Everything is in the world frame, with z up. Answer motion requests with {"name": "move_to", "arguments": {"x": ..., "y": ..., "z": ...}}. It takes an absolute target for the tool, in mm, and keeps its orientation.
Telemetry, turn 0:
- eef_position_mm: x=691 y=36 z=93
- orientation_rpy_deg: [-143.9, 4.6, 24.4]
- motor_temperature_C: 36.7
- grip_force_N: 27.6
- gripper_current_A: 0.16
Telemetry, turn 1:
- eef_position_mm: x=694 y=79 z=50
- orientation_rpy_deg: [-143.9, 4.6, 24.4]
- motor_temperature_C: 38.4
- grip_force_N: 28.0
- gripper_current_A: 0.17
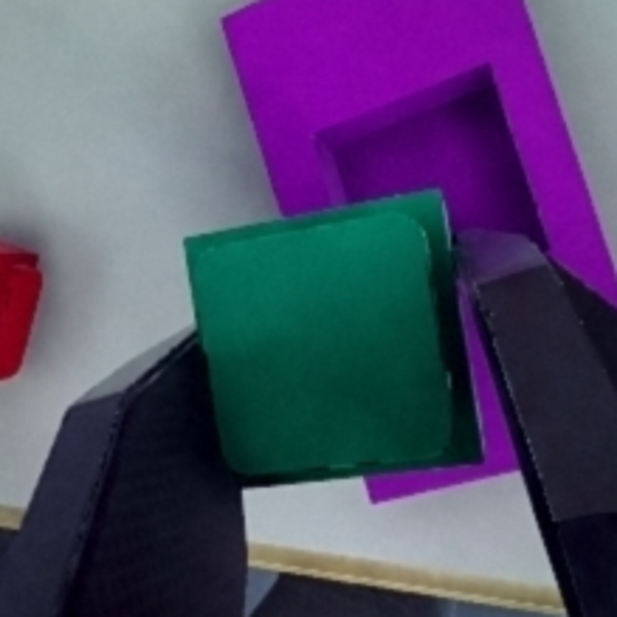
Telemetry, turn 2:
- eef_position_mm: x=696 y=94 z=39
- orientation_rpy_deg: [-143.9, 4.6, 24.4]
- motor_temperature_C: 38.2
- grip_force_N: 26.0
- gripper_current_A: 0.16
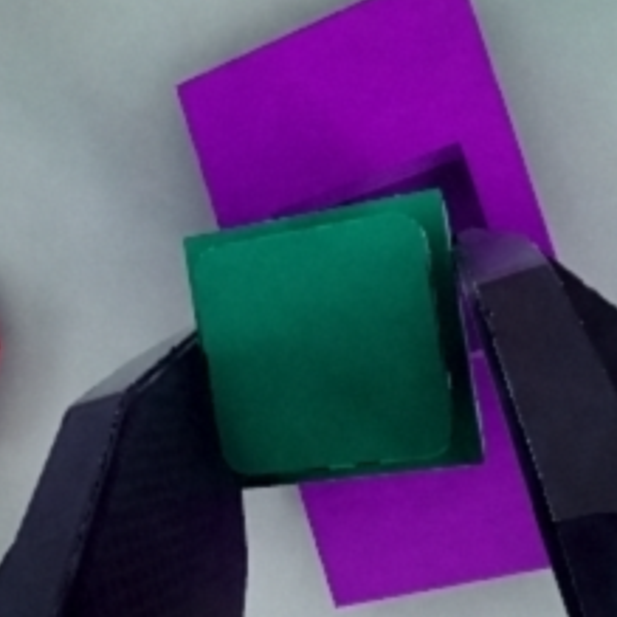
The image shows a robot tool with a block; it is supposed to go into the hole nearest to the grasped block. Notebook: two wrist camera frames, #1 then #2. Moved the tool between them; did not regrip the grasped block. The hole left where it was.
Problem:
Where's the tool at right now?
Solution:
x=696 y=94 z=39

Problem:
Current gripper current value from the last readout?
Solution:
0.16 A

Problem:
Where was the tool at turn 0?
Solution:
x=691 y=36 z=93
